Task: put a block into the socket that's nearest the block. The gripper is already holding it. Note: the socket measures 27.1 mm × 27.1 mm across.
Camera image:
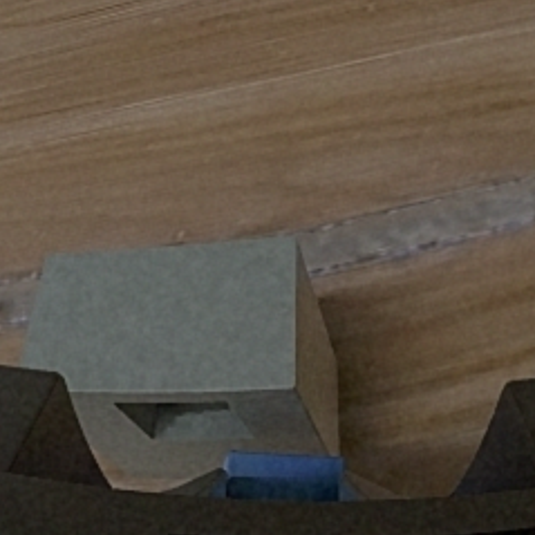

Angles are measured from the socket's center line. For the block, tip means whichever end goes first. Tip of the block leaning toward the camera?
Yes
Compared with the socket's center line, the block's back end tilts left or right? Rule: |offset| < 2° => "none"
none
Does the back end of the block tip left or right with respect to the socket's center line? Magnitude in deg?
0°
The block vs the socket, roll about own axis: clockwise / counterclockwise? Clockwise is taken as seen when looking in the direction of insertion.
Clockwise
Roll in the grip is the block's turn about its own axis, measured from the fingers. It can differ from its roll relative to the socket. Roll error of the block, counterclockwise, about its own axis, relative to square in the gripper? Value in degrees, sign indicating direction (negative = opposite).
-9
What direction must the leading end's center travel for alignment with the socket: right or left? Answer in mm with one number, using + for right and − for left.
-22.1
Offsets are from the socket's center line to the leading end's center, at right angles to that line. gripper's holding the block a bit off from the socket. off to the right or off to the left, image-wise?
to the right
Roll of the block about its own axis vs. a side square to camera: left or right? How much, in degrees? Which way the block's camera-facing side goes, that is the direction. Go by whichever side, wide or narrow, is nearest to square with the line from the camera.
Right, 8°
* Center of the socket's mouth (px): (186, 422)
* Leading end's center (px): (278, 466)
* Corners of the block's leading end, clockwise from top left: (228, 449), (345, 456), (321, 480), (219, 474)
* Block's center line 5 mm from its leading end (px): (278, 486)
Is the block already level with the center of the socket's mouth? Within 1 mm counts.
No
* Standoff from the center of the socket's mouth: 9.3 mm
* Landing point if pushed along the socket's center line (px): (279, 430)
